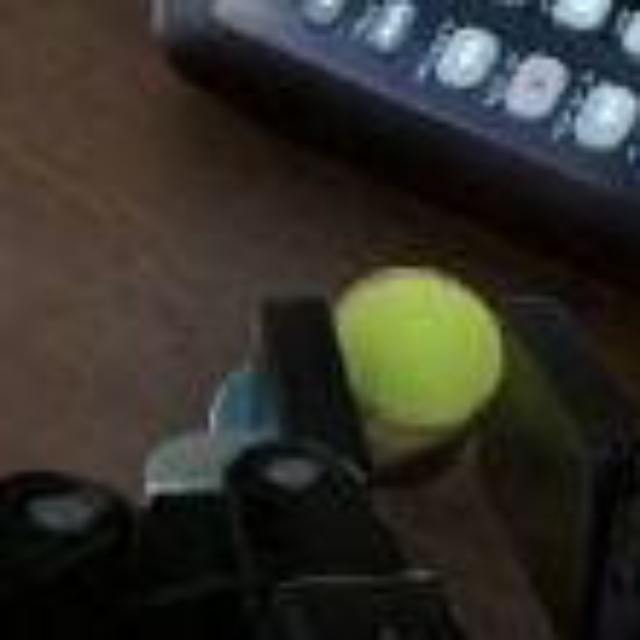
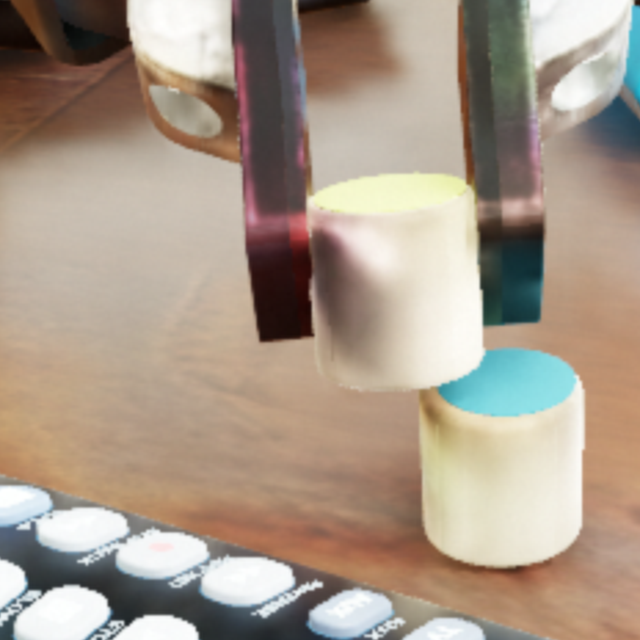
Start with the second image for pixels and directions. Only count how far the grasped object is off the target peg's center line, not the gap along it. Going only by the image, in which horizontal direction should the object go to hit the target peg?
Rightward
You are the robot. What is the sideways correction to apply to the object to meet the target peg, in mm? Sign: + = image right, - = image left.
+10.9 mm
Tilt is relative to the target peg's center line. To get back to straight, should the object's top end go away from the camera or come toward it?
Toward
